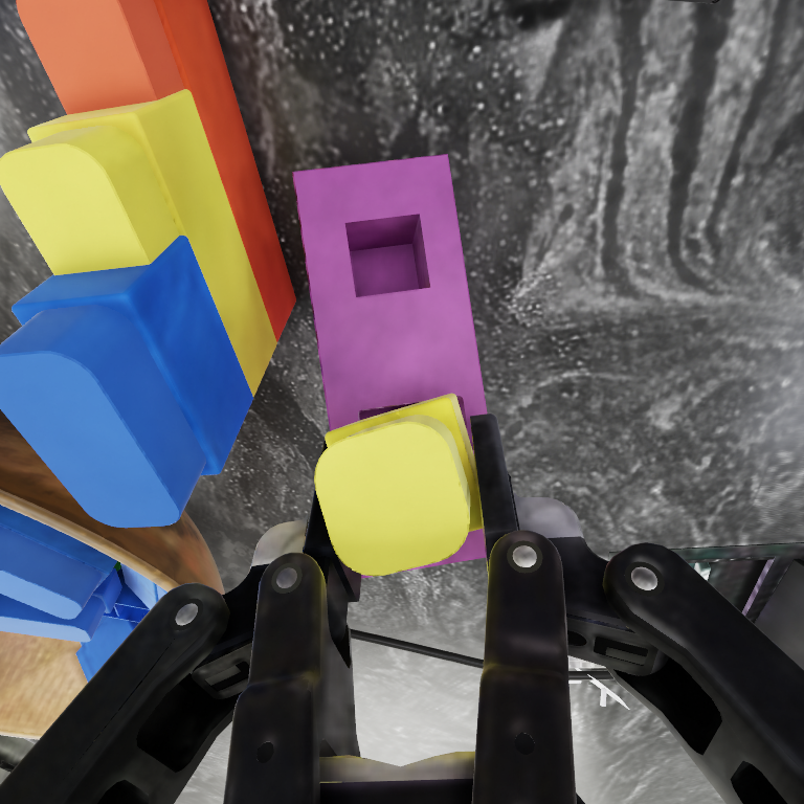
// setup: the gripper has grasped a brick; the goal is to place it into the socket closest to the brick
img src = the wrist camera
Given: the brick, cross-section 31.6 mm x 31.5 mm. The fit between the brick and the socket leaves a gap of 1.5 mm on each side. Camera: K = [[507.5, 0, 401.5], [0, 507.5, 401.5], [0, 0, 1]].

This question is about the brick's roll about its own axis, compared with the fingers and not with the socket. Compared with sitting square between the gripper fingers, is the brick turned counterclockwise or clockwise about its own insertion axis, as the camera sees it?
Counterclockwise
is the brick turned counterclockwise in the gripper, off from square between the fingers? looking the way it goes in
yes
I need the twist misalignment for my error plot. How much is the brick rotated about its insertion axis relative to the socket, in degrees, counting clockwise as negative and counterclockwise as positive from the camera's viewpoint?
8°
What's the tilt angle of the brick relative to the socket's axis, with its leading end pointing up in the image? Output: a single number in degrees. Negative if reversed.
+4
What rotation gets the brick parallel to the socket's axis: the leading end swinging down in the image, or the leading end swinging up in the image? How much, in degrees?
down, 4°
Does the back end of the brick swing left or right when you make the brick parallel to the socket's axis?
right
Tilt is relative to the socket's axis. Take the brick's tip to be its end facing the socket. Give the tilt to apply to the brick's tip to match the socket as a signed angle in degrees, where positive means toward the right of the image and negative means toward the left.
-12°
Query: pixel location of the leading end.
(420, 455)
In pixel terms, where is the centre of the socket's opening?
(417, 455)
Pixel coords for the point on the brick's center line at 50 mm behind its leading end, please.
(396, 491)
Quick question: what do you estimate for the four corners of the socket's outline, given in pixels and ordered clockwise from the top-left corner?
(356, 410), (462, 394), (478, 500), (372, 517)
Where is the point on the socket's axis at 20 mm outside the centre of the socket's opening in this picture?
(424, 461)
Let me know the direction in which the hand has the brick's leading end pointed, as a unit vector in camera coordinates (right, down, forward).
[0.14, -0.04, 0.99]
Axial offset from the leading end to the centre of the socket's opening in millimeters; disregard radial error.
Can't tell exactly when looking along the axis: about 0 to 16 mm. A look from the side would settle it.
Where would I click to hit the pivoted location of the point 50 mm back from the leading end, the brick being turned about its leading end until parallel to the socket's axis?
(444, 474)
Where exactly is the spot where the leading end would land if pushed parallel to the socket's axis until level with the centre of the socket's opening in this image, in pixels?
(418, 454)
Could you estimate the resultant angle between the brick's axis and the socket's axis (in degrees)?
12°
